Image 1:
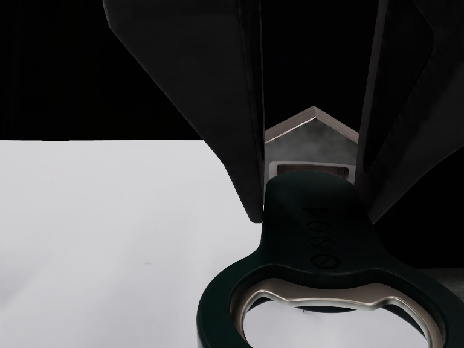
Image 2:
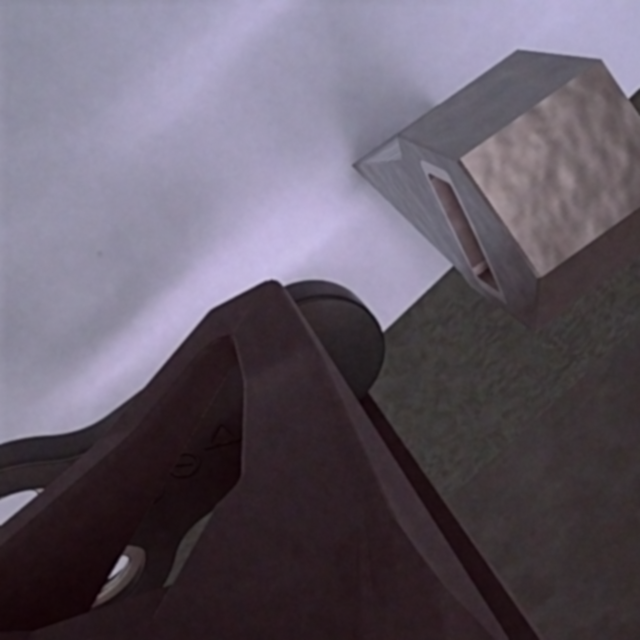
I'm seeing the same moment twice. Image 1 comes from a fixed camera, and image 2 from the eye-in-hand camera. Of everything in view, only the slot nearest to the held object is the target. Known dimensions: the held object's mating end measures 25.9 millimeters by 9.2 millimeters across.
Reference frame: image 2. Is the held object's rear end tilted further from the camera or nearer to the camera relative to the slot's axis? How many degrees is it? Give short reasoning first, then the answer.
If it were straight, the held object would be seen about 85° from end-on
It's seen about 88° from end-on
Its rear end leans 88 - 85 = 3° further from the camera, so its leading end points nearer to the camera
So: Further, 3 degrees

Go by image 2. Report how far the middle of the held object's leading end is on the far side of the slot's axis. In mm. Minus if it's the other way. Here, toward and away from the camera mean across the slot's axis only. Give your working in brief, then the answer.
Image 2: leading end at (369,309), slot at (464,234)
Image 1: leading end at (307,183), slot at (311,177)
Let g be the gap along the axis, d the offset away from image 2's camera, and s the offset downward in image 2
s ≈ 1.1 mm
In image 2 it looks 21.2 mm out along the axis: 0.96 g + 0.27 d = 21.2
In image 1 it looks 1.8 mm out along the axis: 0.3 g + 0.85 d - 0.43 s = 1.8
Solving: g = 23.7 mm, d = -5.7 mm
So: -5.7

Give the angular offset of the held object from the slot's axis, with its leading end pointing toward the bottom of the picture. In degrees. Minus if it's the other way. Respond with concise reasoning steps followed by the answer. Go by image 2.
Leading end at (369,309)
30 mm back along its center line: (235,407)
If it were straight, that would be at (232,406)
The difference has a component of 2.3 px toward the bottom of the picture
At about 5.55 px/mm, that's 2.3 / 5.55 = 0.4 mm
Its rear end leans asin(0.4 / 30) = 1° that way, so its leading end points toward the top of the picture
So: -1
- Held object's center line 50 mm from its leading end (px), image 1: (319,262)
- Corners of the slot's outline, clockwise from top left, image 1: (276,162), (349,166), (347,191), (275,187)
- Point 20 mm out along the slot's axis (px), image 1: (313,194)
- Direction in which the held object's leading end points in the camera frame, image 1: [0.11, -0.32, 0.94]
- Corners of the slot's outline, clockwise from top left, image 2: (425,171), (451,184), (502,294), (475,276)
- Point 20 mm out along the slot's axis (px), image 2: (379,295)
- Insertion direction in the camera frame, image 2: [0.82, -0.58, 0.02]
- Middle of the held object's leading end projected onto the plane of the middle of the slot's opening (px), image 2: (475,234)
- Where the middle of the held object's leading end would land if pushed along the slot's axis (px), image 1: (306,163)

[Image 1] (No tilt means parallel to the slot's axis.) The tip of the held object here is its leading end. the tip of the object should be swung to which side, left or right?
right

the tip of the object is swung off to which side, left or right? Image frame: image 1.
left
